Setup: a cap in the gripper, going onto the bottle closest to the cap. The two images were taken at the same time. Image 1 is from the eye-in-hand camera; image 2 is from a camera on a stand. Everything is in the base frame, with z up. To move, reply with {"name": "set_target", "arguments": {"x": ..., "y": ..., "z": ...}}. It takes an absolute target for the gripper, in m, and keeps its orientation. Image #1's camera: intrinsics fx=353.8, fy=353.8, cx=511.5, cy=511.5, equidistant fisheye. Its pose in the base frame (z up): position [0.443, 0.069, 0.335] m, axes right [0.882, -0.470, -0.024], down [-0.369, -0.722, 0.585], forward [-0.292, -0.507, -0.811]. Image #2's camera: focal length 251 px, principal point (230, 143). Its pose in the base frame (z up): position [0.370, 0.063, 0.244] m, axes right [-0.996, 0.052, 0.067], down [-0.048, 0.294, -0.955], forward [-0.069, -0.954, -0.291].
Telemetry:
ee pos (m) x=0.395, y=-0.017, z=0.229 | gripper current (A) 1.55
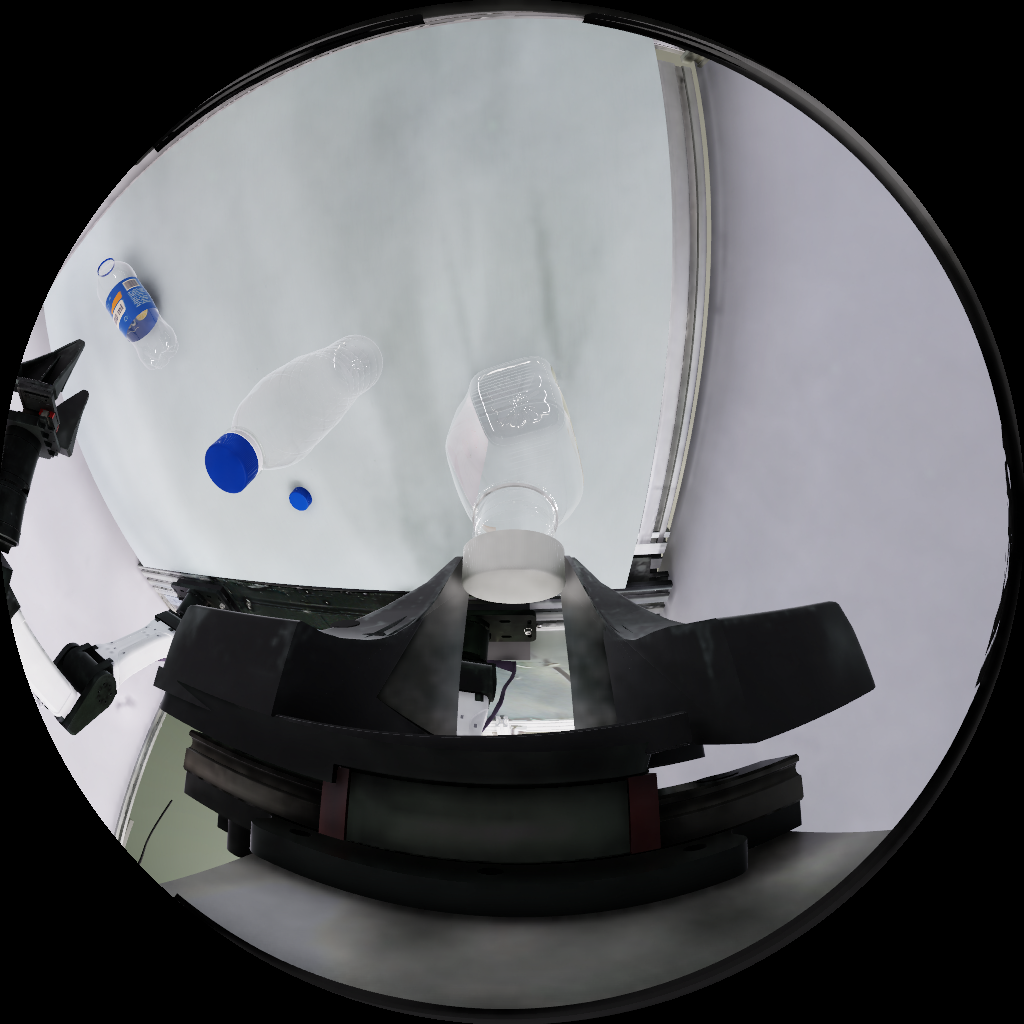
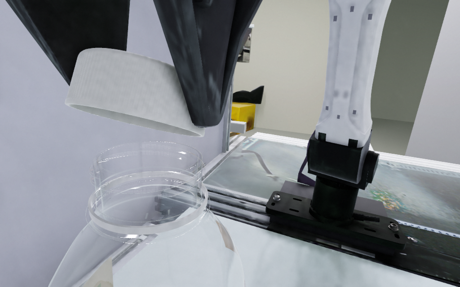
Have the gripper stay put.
{"name": "set_target", "arguments": {"x": 0.395, "y": -0.017, "z": 0.229}}
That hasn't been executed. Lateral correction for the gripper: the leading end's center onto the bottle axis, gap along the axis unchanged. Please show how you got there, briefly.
Now at x=0.395, y=-0.017, z=0.229
Move by x=-0.002, y=-0.004, z=0.000
x: 0.395 - 0.002 = 0.393
y: -0.017 - 0.004 = -0.021
z: 0.229 + 0.000 = 0.229
Answer: {"name": "set_target", "arguments": {"x": 0.393, "y": -0.021, "z": 0.229}}
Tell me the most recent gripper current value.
1.55 A
